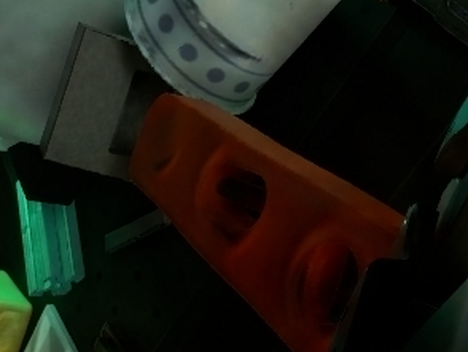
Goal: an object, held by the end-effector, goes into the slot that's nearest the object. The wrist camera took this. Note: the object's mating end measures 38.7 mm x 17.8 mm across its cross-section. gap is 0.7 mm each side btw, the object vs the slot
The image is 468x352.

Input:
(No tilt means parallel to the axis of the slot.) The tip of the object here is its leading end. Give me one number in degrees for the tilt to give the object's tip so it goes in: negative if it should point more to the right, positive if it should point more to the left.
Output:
-10°
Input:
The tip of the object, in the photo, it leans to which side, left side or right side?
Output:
left
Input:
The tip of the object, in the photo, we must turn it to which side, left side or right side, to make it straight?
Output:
right
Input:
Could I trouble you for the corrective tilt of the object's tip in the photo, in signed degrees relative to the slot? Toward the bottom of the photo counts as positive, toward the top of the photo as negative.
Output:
+6°
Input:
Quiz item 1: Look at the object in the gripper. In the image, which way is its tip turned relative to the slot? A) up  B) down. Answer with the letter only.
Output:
A
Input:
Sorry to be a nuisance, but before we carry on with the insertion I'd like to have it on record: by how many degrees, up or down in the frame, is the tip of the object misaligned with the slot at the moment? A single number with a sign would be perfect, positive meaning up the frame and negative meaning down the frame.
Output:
+6°
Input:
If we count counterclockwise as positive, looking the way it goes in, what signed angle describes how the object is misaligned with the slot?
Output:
-2°
